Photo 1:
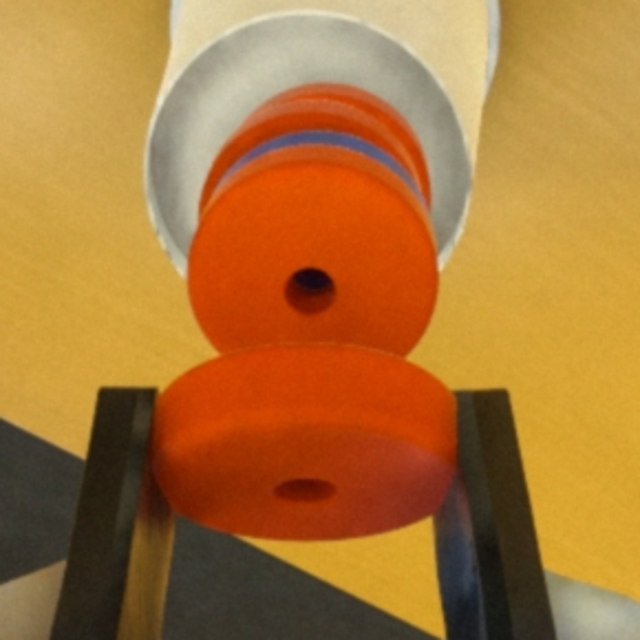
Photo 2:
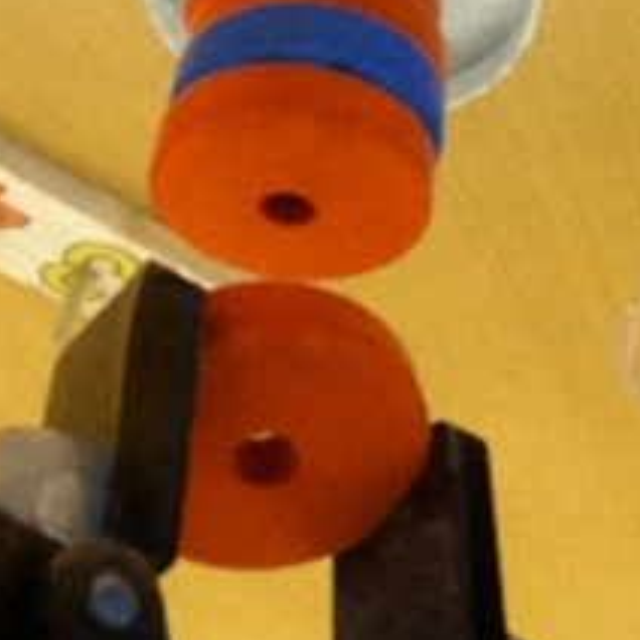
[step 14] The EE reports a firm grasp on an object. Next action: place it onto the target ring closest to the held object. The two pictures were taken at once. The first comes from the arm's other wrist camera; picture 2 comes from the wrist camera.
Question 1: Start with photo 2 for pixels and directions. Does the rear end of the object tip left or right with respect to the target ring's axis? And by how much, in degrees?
Right, 10.5 degrees

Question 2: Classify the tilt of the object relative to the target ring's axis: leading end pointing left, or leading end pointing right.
Left

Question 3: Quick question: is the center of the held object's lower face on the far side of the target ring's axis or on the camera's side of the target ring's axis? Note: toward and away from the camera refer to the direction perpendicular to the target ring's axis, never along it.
Camera's side

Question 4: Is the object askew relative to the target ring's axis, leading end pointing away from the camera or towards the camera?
Away
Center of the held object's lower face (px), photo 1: (305, 418)
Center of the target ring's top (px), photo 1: (310, 292)
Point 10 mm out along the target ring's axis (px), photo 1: (305, 325)
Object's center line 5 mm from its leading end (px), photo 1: (305, 455)
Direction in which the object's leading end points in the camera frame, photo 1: [0.02, -0.92, 0.40]
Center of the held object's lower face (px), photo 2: (257, 406)
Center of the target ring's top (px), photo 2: (287, 210)
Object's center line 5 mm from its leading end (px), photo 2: (262, 433)
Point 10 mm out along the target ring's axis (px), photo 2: (278, 275)
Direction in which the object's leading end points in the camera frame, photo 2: [-0.10, -0.39, 0.91]
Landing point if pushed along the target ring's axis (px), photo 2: (287, 200)
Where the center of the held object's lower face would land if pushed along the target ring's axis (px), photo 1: (319, 303)
